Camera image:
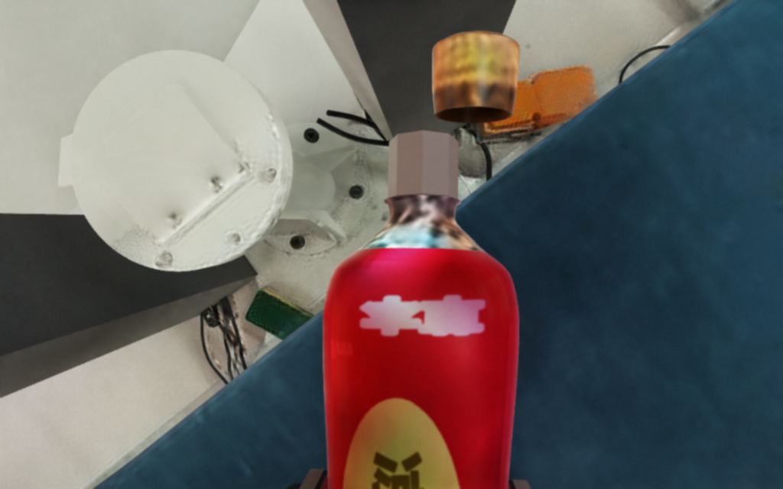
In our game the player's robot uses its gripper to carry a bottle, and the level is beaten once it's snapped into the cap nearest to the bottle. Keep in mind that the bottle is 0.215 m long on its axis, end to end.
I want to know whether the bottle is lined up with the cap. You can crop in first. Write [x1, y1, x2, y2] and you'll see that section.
[230, 30, 610, 410]
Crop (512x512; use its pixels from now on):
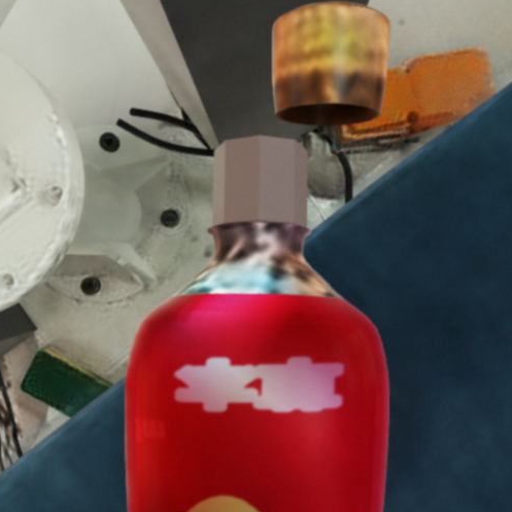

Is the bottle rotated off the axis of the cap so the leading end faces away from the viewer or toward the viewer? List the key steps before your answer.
If it were straight, the bottle would be seen about 81° from end-on
It's seen about 72° from end-on
Its back end leans 81 - 72 = 9° toward the viewer, so its leading end points away from the viewer
Final answer: away

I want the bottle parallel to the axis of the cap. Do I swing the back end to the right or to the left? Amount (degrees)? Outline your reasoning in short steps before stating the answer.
Leading end at [260, 150]
50 mm back along its center line: [257, 336]
If it were straight, that would be at [254, 335]
The difference has a component of 4.1 px to the right
At about 3.75 px/mm, that's 4.1 / 3.75 = 1.1 mm
Its back end leans asin(1.1 / 50) = 1° that way, so its leading end points to the left
Final answer: 1° left

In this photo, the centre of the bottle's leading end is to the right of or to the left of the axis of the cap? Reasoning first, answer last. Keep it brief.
Leading end at [260, 150], cap at [327, 115]
Gap along the axis ≈ 10.0 mm
Pushed straight in, it lands at [261, 112]
Its miss has a component of 65.7 px to the left
Scale that way ≈ 3.76 px/mm
Offset = 65.7 / 3.76 = 17.5 mm
Final answer: left

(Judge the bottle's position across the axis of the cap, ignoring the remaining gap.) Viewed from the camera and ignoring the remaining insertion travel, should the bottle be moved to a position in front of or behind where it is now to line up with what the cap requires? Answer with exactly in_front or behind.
behind

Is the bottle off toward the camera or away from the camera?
toward the camera
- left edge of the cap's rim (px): [278, 114]
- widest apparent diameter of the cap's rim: 99 px
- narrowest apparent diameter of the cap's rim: 22 px
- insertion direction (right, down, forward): [0.03, -1.00, -0.05]
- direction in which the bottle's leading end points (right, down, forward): [0.02, -0.99, 0.10]
